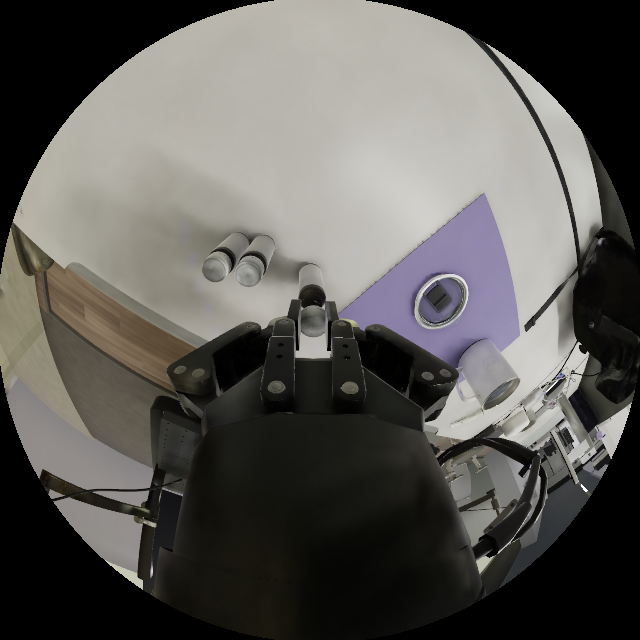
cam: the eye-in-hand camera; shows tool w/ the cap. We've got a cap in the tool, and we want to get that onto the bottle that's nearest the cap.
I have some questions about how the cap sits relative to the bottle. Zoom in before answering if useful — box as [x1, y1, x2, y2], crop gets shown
[250, 250, 350, 350]
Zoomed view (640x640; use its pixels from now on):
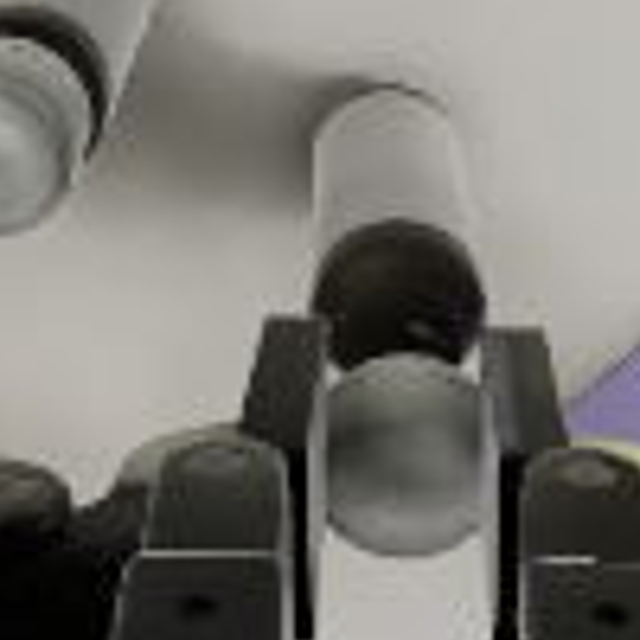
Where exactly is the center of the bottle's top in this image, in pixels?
(401, 351)
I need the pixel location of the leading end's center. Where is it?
(406, 425)
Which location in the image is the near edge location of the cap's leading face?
(400, 352)
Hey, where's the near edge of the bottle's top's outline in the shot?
(397, 297)
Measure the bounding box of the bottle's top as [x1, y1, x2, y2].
[339, 297, 462, 402]
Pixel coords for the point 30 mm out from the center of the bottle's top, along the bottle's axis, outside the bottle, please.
(411, 489)
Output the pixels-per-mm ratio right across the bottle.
7.7
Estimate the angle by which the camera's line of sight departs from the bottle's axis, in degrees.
31°
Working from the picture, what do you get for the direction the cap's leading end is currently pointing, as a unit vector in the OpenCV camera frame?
[-0.01, -0.61, 0.79]
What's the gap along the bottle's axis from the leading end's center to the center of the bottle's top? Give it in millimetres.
14.3 mm
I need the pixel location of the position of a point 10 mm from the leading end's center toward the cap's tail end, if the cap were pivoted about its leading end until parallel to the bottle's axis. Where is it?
(410, 473)
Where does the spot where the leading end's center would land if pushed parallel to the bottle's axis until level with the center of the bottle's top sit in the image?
(401, 363)
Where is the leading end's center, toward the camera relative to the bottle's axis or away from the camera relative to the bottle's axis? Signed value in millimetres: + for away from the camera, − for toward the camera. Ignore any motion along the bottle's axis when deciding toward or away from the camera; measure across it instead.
1.9
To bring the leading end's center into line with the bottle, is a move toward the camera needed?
Yes
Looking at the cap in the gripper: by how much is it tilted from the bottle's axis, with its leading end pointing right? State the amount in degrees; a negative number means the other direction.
3
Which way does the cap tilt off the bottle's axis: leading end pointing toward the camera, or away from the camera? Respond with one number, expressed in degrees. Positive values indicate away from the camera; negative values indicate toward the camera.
-2
